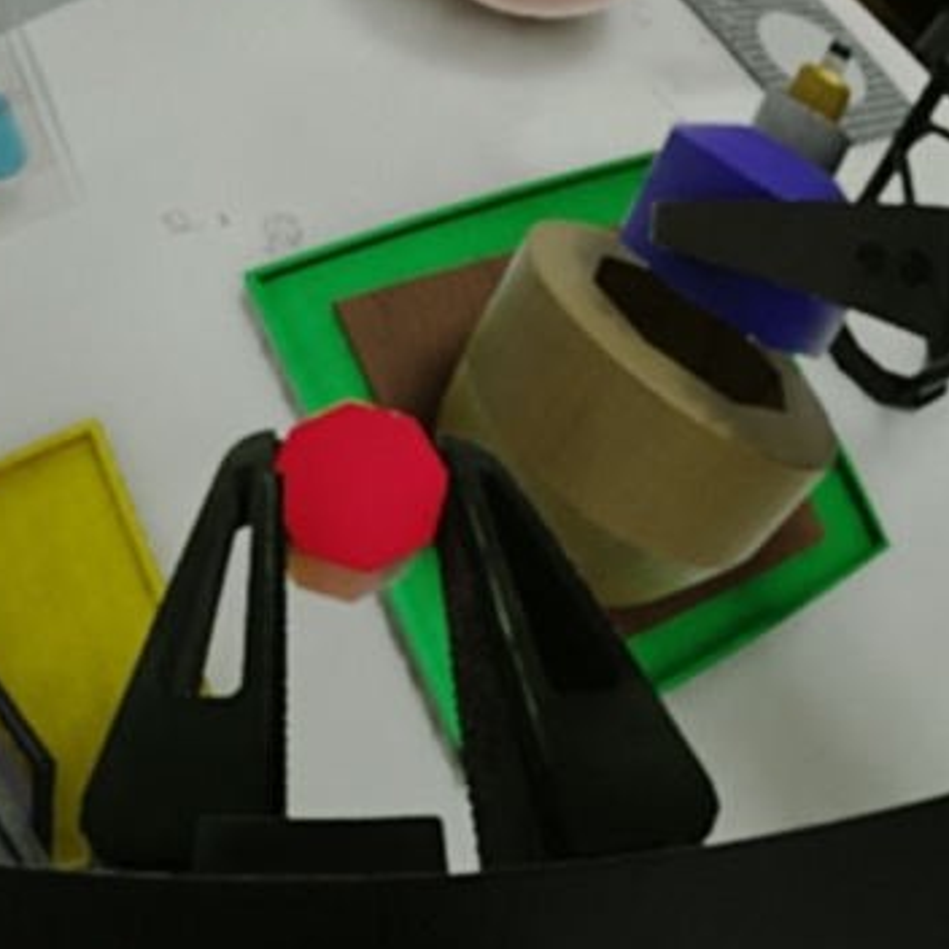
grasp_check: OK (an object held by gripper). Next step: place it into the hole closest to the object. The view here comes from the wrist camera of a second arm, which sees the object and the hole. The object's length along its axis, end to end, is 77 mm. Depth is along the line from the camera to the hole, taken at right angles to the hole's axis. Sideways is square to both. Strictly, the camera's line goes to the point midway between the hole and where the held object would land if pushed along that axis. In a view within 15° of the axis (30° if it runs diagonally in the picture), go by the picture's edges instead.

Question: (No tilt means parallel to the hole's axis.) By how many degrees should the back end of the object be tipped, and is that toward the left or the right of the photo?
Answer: 4°, toward the right.
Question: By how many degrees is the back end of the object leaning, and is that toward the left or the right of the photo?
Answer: 4°, toward the left.
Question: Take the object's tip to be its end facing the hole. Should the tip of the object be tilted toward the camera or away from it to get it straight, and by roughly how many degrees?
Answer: Away from the camera, 2°
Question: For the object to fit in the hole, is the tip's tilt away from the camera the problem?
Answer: No
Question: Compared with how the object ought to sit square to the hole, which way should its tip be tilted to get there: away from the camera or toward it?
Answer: Away from the camera
